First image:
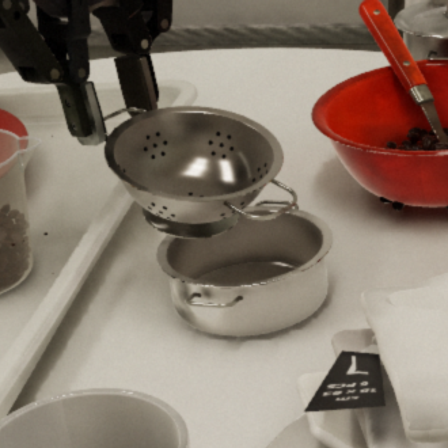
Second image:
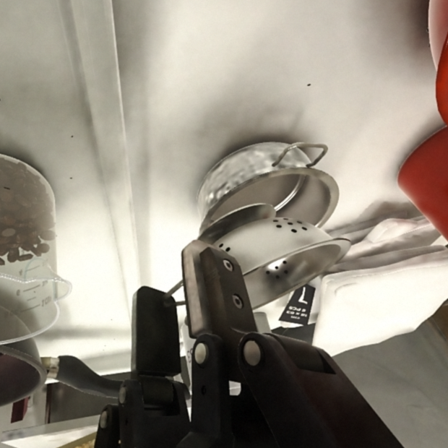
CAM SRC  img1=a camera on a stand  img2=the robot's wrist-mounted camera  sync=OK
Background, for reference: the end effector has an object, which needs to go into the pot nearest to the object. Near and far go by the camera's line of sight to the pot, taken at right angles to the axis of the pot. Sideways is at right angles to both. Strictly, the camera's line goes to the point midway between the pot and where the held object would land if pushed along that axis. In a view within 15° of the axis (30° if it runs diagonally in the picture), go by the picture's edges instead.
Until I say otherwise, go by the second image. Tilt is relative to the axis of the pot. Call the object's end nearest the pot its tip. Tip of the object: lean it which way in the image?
Right
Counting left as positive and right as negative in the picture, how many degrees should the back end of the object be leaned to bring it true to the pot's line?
7°
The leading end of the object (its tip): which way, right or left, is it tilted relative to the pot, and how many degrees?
Left, 7°
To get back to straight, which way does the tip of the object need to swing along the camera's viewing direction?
Away from the camera
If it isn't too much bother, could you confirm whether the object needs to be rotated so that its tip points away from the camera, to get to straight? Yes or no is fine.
Yes
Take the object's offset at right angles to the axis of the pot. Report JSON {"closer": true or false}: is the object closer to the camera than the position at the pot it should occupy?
{"closer": true}
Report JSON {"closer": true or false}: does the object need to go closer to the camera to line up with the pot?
{"closer": false}
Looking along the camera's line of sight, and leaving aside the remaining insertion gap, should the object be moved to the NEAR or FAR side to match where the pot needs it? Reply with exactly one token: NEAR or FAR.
FAR
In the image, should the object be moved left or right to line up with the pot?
Right
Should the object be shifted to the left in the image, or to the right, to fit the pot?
It should be shifted to the right.
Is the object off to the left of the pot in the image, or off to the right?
It's off to the left.
